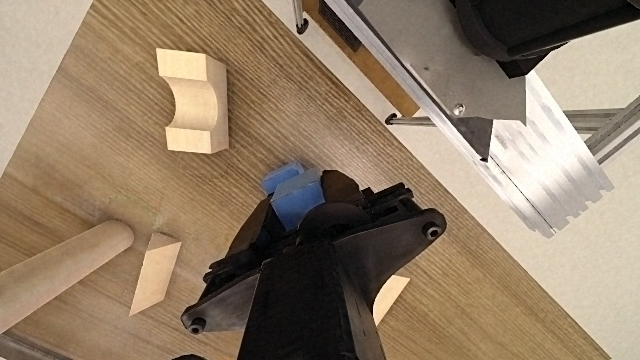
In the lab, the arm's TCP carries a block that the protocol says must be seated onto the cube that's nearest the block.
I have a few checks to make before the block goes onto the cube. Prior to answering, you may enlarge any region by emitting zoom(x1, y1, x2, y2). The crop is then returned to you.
zoom(260, 120, 410, 270)
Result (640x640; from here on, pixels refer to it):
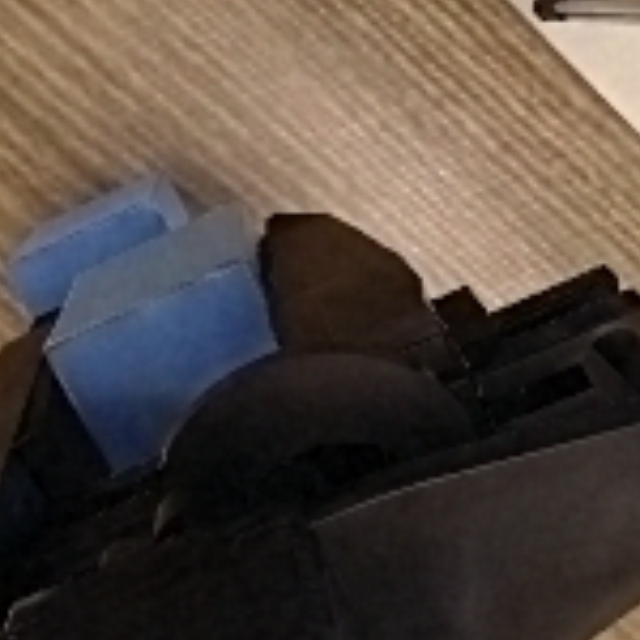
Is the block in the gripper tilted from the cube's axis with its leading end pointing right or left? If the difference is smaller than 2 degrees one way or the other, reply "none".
none
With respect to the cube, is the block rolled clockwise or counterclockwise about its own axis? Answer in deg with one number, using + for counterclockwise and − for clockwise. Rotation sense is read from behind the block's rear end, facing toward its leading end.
-0.4
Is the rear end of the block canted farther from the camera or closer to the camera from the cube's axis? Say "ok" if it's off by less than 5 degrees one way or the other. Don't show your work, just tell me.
ok
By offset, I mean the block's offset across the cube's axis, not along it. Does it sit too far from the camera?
No.
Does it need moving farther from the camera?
Yes.
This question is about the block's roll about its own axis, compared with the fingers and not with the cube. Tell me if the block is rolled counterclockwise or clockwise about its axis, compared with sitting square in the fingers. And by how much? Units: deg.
Counterclockwise, 0.4 degrees
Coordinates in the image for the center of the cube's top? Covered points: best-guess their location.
(118, 309)
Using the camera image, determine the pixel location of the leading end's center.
(196, 314)
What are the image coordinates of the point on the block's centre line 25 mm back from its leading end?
(192, 383)
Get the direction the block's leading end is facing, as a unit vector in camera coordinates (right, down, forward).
[-0.04, -0.31, 0.95]
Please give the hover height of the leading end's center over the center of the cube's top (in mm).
9.3 mm
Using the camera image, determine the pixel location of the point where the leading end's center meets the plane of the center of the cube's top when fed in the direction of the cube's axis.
(198, 296)
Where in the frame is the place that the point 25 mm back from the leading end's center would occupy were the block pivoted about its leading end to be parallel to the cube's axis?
(190, 378)
